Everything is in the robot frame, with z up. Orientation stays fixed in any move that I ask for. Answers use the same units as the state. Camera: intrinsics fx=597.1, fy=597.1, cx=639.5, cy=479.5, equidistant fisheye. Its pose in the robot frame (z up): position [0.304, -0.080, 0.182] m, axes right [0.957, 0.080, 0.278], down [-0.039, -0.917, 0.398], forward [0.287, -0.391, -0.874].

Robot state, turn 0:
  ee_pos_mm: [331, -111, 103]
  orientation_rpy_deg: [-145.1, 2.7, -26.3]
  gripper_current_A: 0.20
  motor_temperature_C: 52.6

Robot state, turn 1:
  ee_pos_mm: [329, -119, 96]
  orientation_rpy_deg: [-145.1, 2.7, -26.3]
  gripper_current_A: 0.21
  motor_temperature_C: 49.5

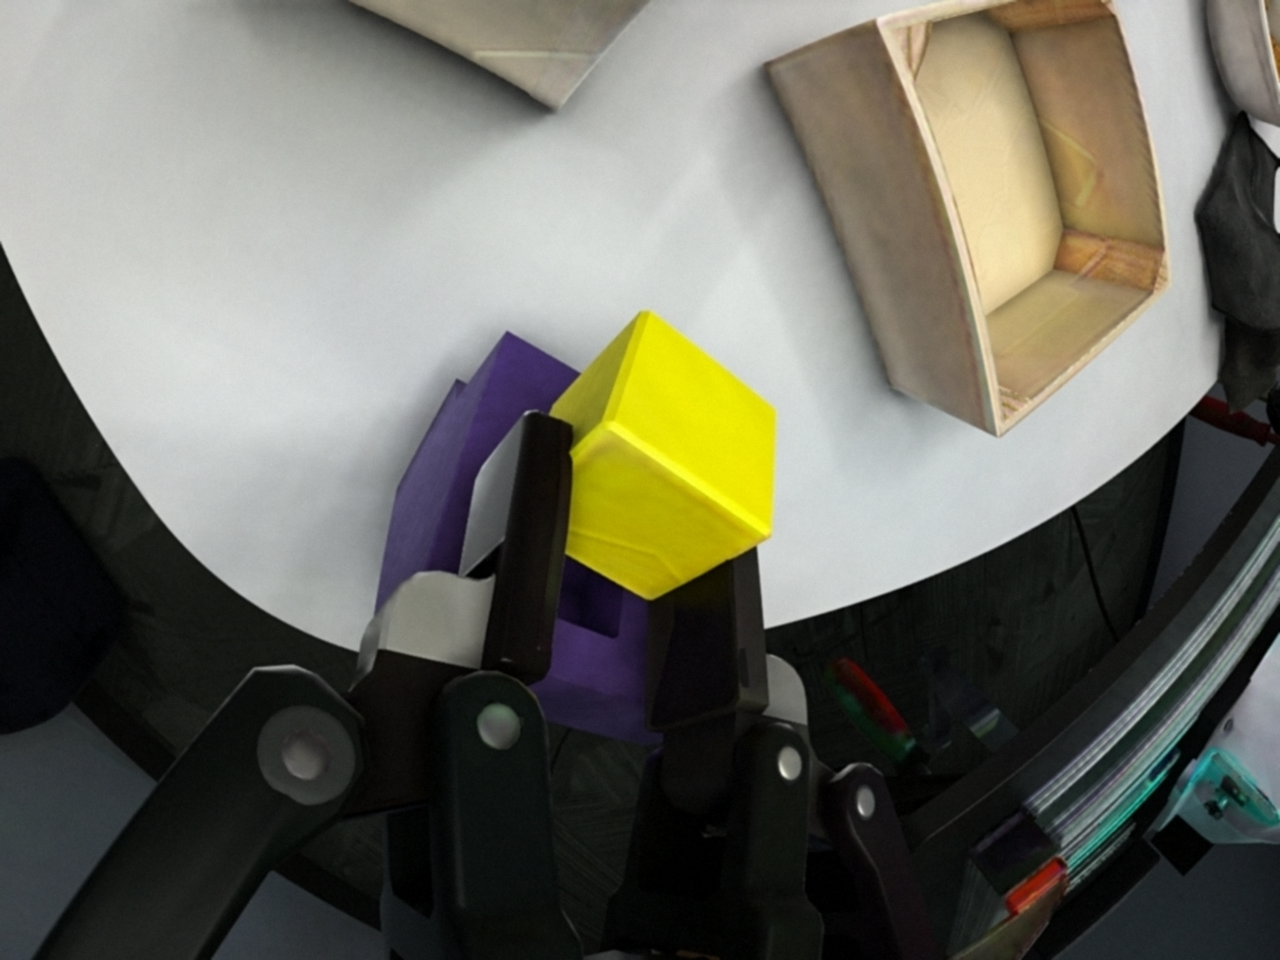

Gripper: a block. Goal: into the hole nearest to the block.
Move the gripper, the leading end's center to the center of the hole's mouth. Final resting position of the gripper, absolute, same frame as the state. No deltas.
[323, -131, 90]
